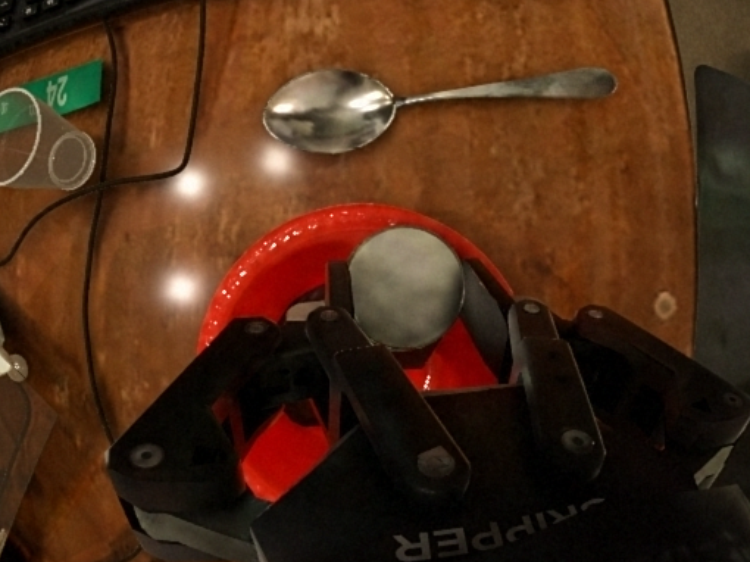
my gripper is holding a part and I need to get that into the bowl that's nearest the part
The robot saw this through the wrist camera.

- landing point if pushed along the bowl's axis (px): x=399, y=287
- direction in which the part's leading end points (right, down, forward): [-0.01, 0.22, 0.98]
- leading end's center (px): x=401, y=289

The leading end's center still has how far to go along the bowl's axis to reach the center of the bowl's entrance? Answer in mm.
Unclear from nearly end-on: probably 5 to 26 mm. A look from the side would help.

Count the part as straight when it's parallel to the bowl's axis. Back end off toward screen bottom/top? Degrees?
Toward screen top, 8°

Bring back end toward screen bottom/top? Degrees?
Toward screen bottom, 8°

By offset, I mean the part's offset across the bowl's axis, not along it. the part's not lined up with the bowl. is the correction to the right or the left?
to the left

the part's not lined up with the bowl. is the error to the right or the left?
to the right
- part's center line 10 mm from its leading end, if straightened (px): x=402, y=290

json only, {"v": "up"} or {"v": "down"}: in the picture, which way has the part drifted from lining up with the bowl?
{"v": "up"}

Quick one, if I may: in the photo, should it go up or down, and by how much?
Down, 39.7 mm

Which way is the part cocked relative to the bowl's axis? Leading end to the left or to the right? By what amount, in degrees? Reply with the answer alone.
left, 8°

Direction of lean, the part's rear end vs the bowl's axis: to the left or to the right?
right
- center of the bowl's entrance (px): x=364, y=384
